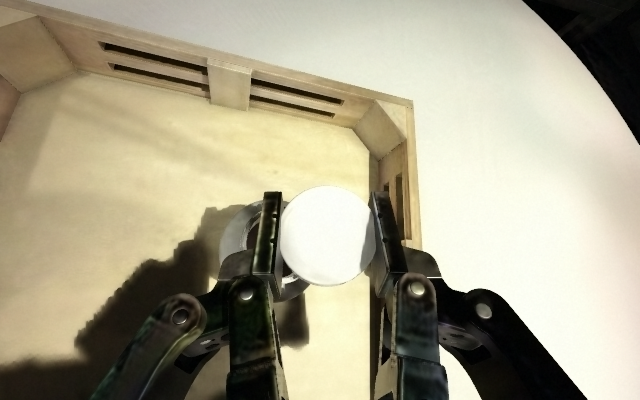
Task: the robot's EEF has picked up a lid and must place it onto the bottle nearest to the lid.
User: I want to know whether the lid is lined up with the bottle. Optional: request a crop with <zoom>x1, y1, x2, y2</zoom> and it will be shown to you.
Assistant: <zoom>180, 130, 430, 380</zoom>
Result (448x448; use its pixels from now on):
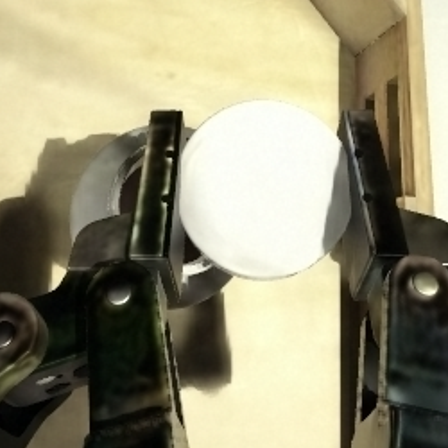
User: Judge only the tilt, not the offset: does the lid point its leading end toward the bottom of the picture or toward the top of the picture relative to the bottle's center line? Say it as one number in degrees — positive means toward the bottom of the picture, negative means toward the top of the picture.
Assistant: 2
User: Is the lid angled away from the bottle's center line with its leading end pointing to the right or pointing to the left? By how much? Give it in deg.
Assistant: Right, 16 degrees
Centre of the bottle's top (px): (182, 202)
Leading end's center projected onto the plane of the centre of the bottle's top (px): (245, 200)
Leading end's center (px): (262, 193)
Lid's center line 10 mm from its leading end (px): (264, 184)
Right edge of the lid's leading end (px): (346, 192)
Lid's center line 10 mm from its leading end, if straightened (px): (276, 186)
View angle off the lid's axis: 11 degrees
